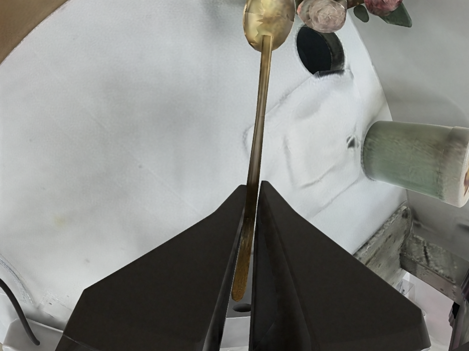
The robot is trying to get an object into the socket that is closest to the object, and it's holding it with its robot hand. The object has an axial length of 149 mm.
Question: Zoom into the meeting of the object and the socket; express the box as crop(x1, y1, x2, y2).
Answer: crop(190, 240, 290, 340)
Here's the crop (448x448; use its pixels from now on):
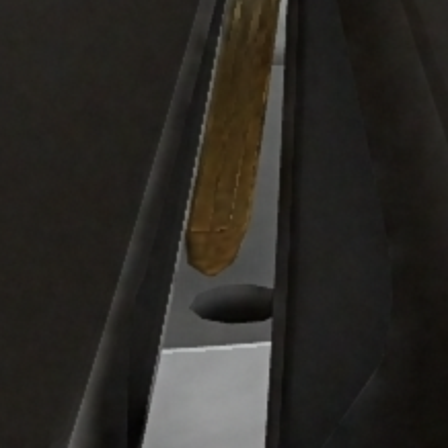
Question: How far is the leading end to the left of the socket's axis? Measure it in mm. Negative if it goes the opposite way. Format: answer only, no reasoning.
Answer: 4
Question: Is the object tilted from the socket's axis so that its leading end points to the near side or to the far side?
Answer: far side
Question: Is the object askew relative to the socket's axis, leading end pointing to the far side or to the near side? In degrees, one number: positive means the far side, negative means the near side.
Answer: 9
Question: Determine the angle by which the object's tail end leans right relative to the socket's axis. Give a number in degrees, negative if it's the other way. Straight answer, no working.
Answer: 0
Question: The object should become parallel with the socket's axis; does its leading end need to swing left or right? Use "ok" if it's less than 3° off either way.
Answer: ok
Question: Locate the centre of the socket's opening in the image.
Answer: [240, 303]
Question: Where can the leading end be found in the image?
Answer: [210, 271]
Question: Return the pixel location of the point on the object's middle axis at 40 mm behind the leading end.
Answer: [244, 35]
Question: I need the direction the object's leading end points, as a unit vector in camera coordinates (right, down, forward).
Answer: [-0.08, 0.93, 0.35]
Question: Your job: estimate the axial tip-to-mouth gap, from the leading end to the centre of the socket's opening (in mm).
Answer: 5 mm
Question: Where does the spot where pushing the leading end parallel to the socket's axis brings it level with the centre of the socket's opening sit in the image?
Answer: [205, 299]
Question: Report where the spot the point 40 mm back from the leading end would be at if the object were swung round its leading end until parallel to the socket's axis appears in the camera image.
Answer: [254, 4]
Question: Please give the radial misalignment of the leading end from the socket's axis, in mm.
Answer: 4 mm
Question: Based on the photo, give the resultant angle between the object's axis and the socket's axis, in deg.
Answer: 9°
